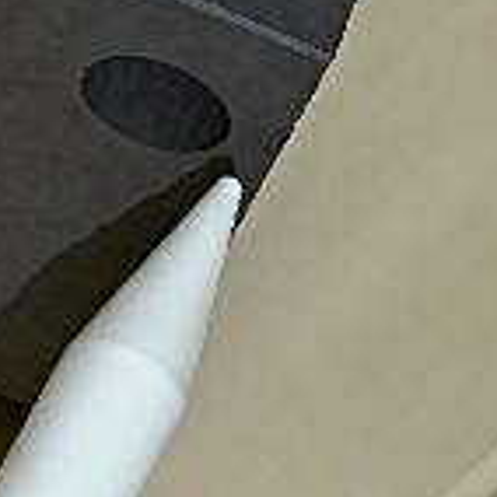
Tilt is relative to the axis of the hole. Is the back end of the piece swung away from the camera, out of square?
Yes
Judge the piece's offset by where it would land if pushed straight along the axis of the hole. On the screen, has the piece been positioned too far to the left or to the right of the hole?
It has been positioned too far to the right.
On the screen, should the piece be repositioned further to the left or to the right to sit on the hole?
It should be repositioned further to the left.
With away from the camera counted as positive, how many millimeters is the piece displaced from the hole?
-3 mm
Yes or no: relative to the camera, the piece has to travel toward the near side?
No
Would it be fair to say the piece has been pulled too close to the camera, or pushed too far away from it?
pulled
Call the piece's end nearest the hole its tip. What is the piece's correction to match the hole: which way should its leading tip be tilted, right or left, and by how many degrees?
Left, 7 degrees
